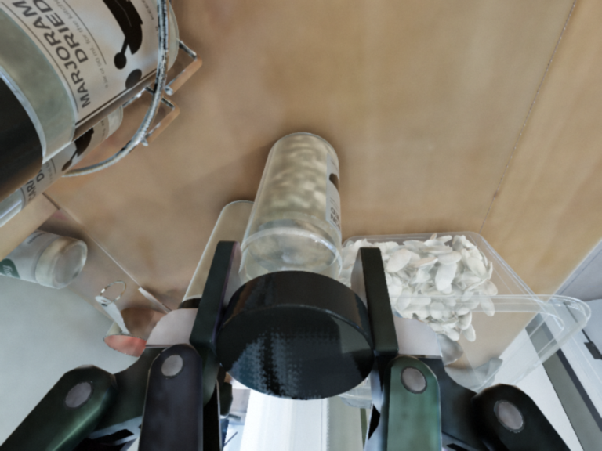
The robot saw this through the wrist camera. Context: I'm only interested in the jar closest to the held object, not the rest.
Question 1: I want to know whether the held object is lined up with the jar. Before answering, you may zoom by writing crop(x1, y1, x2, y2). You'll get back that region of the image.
crop(160, 150, 430, 420)
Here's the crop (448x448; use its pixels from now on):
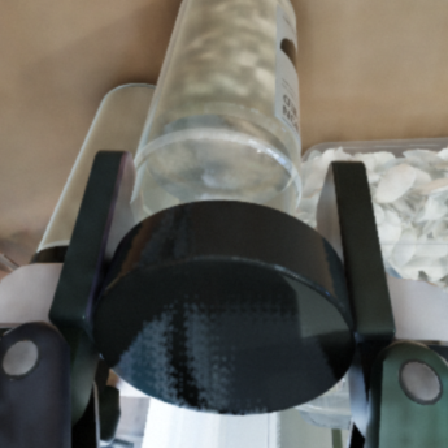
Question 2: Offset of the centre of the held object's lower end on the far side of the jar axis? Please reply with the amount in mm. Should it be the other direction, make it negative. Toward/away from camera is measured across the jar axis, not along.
-8.5
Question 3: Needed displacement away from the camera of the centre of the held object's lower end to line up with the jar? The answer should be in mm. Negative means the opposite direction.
8.5
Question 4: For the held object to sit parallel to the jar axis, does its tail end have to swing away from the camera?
Yes
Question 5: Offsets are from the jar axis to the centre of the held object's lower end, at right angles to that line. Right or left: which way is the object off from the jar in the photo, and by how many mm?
Right, 5.0 mm
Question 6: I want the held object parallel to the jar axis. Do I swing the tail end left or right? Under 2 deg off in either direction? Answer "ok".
ok
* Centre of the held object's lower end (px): (227, 287)
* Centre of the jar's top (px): (209, 235)
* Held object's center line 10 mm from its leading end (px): (223, 336)
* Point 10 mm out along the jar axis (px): (203, 277)
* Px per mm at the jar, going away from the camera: 2.3
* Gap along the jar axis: 15.6 mm
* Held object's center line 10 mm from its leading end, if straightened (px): (221, 342)
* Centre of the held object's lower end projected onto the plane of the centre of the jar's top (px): (234, 217)
